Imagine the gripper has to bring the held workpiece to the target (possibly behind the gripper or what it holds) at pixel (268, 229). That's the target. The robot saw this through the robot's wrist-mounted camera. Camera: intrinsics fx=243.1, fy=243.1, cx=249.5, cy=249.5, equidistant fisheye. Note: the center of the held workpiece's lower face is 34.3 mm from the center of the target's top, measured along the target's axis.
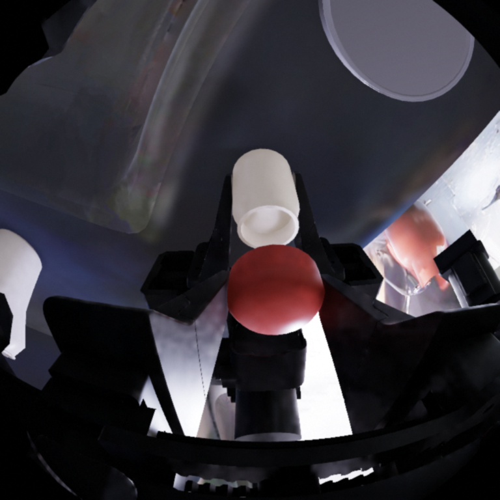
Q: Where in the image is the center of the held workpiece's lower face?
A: x=274, y=282
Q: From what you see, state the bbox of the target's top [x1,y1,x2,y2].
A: [237, 205, 298, 249]
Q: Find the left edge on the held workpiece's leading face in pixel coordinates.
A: x=229, y=286
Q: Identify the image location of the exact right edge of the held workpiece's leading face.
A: x=319, y=278
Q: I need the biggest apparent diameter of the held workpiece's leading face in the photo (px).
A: 91 px
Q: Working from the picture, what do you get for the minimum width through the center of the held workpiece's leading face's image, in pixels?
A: 68 px
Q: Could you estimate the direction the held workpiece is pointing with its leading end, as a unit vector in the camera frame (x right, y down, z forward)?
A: [0.02, -0.56, 0.83]
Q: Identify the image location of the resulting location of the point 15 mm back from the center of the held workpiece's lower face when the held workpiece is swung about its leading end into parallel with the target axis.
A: x=277, y=312
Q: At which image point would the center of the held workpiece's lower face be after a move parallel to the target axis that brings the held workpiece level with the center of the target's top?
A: x=268, y=229
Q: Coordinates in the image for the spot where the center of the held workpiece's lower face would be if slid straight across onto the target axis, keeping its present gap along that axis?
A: x=273, y=282
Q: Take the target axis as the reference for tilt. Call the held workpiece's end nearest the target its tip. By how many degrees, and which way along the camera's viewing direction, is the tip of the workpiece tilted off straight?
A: 15° away from the camera
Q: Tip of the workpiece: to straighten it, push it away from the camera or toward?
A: Toward
